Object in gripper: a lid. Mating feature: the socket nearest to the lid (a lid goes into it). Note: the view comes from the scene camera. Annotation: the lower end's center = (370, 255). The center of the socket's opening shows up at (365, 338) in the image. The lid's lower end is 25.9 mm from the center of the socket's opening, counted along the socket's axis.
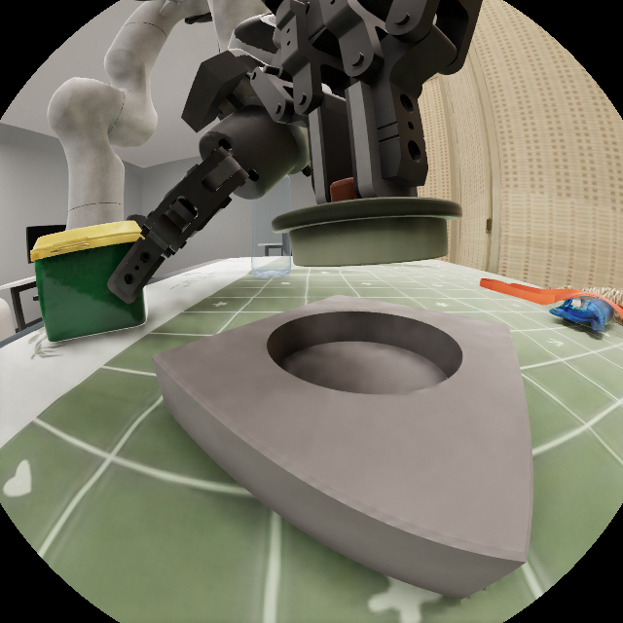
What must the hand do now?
Tilt the lid's upper end 6 degrees to the right, pivoting on its lower end. Shift the lid 5.3 mm nearer to the camera. Then guide it straight in.
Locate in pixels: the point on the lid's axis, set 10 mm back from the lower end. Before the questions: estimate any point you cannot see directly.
(367, 224)
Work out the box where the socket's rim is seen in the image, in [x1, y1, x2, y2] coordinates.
[266, 311, 462, 394]
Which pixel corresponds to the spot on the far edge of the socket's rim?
(367, 311)
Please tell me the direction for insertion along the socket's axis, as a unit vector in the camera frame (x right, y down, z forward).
[0.00, 0.96, 0.28]
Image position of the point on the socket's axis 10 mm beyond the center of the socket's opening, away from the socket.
(367, 308)
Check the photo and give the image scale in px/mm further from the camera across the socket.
1.2
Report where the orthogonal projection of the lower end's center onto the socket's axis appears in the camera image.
(370, 256)
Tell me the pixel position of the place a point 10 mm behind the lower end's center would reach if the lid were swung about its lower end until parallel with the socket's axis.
(371, 224)
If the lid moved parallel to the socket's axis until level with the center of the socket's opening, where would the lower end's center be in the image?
(366, 332)
